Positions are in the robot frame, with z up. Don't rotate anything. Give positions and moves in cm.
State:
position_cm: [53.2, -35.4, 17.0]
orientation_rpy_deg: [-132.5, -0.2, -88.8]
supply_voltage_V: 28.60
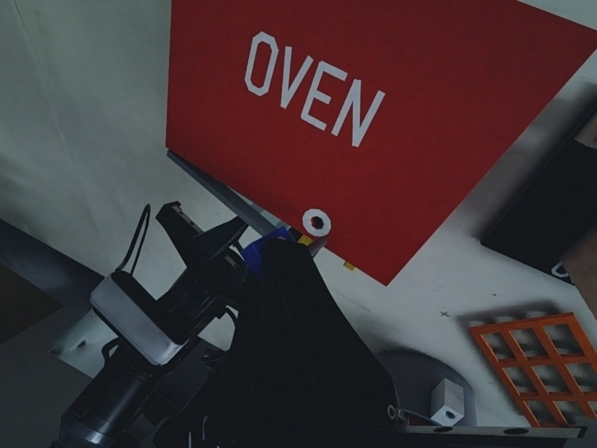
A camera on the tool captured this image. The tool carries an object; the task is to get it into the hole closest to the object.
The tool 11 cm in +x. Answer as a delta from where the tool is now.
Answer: [11.0, 0.0, 0.0]
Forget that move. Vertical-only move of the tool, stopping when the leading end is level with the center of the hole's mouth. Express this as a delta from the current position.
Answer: [0.0, 0.0, -1.3]
